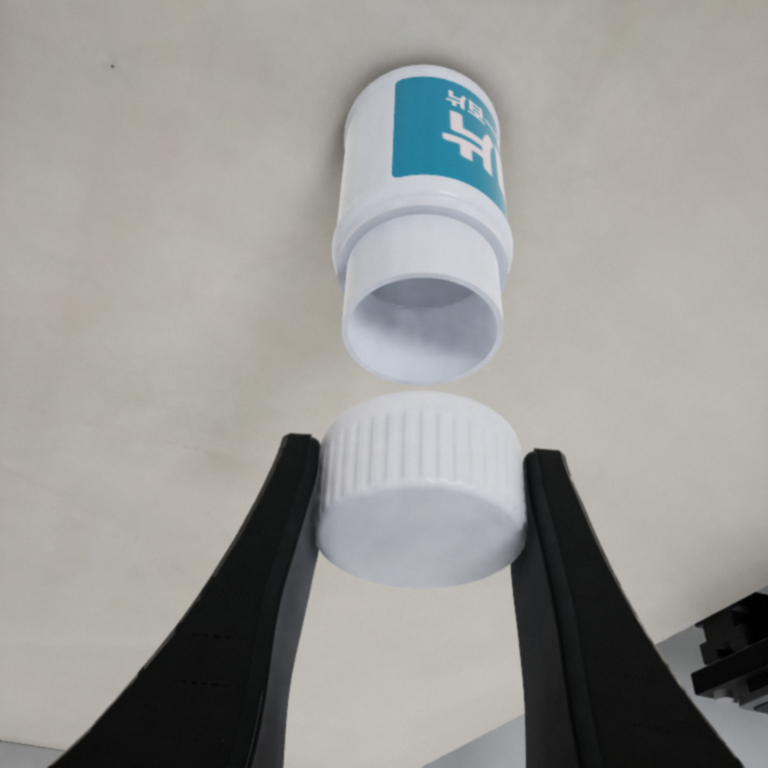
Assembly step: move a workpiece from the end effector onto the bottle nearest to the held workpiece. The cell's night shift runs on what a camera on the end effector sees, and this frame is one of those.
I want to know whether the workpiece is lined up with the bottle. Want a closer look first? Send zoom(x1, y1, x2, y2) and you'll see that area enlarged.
zoom(260, 250, 730, 720)
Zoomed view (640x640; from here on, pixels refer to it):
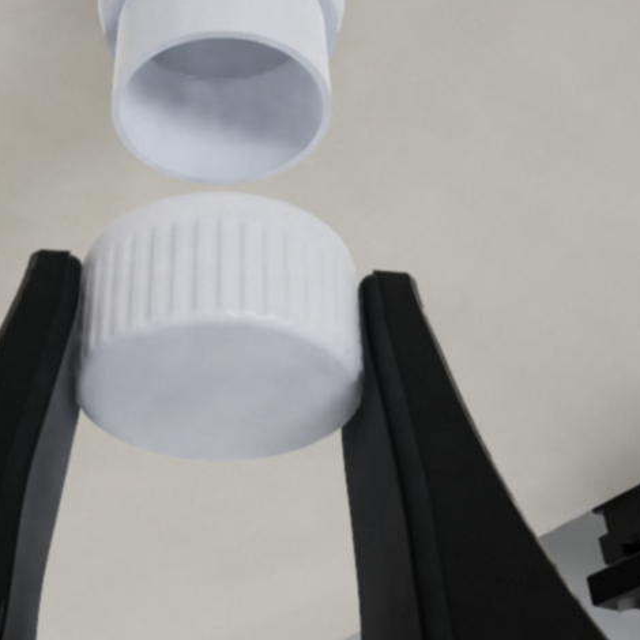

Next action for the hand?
Move the workpiece 0.5 mm right and 7.7 mm to the near side. Then slide it straight on.

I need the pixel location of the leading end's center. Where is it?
(217, 277)

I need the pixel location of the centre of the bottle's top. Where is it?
(221, 113)

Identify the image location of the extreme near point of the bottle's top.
(221, 29)

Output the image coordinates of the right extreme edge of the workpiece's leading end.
(354, 278)

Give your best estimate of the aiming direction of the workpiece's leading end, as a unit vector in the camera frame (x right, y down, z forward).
[0.03, -0.76, 0.65]

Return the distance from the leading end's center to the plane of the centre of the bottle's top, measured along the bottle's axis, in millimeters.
22.5 mm

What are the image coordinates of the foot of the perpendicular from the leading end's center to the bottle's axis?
(221, 241)

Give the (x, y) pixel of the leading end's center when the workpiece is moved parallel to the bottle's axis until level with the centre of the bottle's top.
(217, 150)

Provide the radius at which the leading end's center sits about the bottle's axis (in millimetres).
7.7 mm
